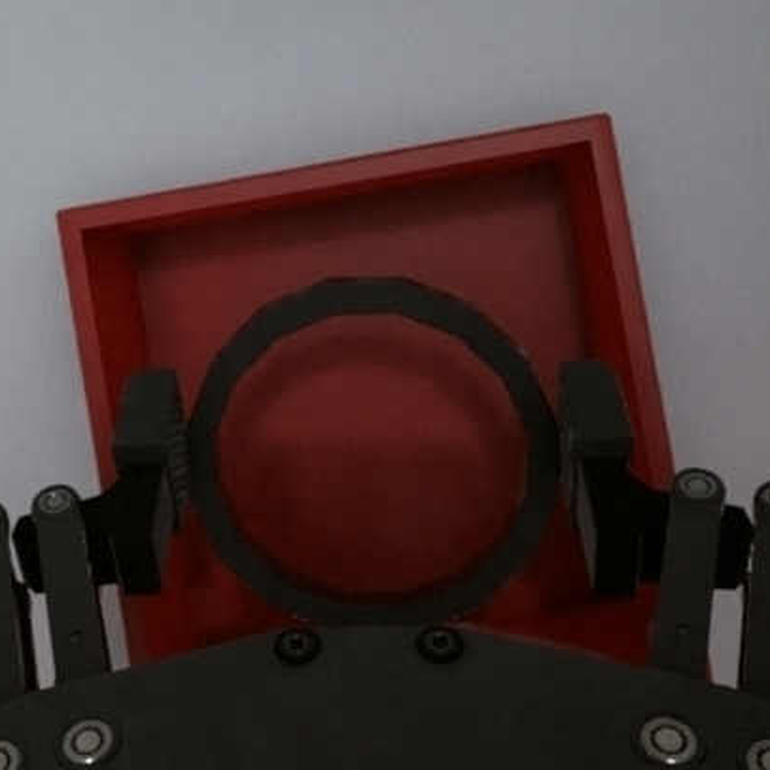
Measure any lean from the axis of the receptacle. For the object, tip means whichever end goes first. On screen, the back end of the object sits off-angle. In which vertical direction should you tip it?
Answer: Up

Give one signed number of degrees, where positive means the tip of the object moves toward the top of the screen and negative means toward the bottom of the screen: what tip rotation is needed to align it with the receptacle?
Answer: -12

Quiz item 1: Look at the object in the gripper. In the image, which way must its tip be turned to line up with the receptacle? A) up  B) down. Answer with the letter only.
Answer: B
